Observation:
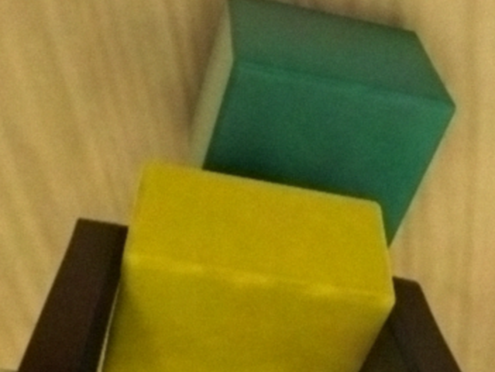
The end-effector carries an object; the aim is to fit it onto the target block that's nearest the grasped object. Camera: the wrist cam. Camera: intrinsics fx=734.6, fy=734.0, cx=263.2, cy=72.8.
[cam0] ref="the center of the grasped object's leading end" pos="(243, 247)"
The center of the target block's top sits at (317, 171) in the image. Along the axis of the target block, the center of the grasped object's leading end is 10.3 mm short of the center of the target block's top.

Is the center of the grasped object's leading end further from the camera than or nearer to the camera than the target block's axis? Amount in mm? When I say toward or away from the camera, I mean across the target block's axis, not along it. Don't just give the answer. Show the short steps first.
Leading end at (243, 247), target block at (317, 171)
Gap along the axis ≈ 10.3 mm
Pushed straight on, it lands at (239, 200)
Its miss has a component of 17.3 px further from the camera
Scale that way ≈ 5.03 px/mm
Offset = 17.3 / 5.03 = 3.4 mm
Final answer: 3.4 mm further
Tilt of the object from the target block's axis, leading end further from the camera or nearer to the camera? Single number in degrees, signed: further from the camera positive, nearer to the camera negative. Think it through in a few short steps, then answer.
Leading end at (243, 247)
10 mm back along its center line: (240, 305)
If it were straight, that would be at (247, 302)
The difference has a component of 3.0 px further from the camera
At about 5.29 px/mm, that's 3.0 / 5.29 = 0.6 mm
Its back end leans asin(0.6 / 10) = 3° that way, so its leading end points nearer to the camera
Final answer: -3
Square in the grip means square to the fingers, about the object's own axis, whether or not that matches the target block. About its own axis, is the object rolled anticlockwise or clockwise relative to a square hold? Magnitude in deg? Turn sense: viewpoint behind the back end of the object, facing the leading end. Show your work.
Across its leading end, its midline runs from (130, 228) to (351, 266)
Square in the fingers, that would run from (131, 226) to (350, 268)
So it's rolled about 2° anticlockwise
Final answer: 2° anticlockwise
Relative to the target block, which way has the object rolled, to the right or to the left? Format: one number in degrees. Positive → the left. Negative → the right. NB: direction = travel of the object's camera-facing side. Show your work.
Across its leading end, its midline runs from (130, 228) to (351, 266)
Matched to the target block, that would run from (131, 225) to (349, 269)
So it's rolled about 3° to the left
Final answer: 3
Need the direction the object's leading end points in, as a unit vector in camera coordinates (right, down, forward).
[0.01, -0.57, 0.82]
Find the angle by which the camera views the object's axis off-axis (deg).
48
